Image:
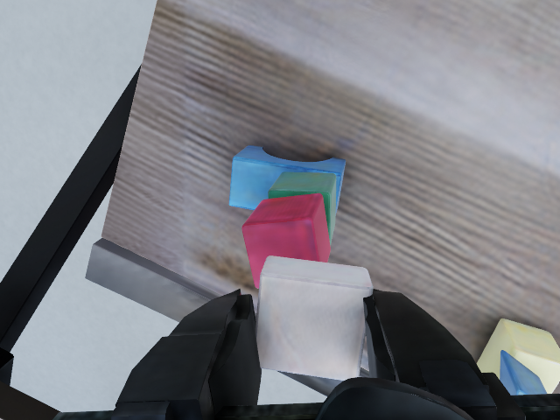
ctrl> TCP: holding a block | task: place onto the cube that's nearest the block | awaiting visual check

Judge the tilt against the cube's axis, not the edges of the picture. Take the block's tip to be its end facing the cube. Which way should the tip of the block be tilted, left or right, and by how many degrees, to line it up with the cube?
Right, 4.3 degrees

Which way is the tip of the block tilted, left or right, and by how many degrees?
Left, 4.3 degrees

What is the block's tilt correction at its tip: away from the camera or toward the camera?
The tip needs 10.9° toward the camera.

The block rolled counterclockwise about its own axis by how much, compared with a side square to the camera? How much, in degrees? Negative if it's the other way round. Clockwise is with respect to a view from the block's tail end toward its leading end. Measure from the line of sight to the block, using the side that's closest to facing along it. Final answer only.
-3.9

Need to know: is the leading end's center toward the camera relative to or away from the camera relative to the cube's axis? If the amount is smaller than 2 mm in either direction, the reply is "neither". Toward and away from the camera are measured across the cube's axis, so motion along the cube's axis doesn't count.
Toward

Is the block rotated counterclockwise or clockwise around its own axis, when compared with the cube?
Clockwise
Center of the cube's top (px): (281, 256)
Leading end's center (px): (311, 304)
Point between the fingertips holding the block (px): (310, 322)
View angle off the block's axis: 26.3°
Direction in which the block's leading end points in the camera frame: [0.10, -0.22, 0.97]
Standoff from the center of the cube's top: 34.4 mm
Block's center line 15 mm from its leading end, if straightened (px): (303, 336)
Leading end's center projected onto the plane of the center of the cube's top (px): (325, 252)
